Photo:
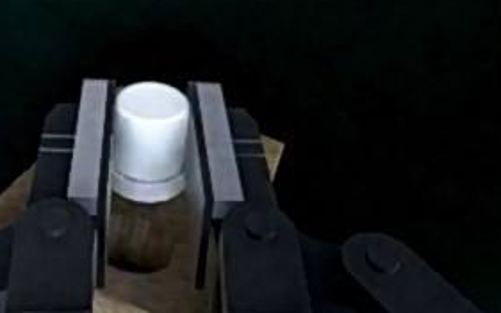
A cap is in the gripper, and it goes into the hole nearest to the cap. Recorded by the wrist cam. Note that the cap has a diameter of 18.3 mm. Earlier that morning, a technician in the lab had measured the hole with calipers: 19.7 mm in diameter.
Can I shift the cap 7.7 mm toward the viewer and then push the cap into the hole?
No. Tilt the cap's tail end 8° to the right and 11° away from the viewer, pivoting on its leading end. Then make that move, and guide it straight in.

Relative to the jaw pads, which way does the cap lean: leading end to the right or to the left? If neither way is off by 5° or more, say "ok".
ok
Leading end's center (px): (146, 174)
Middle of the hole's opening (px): (129, 242)
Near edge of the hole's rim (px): (121, 270)
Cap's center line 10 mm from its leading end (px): (149, 136)
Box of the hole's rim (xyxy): [82, 214, 175, 273]
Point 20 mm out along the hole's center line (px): (151, 158)
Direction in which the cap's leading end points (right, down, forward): [-0.07, 0.90, 0.44]
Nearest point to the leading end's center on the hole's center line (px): (142, 192)
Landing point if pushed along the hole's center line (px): (133, 222)
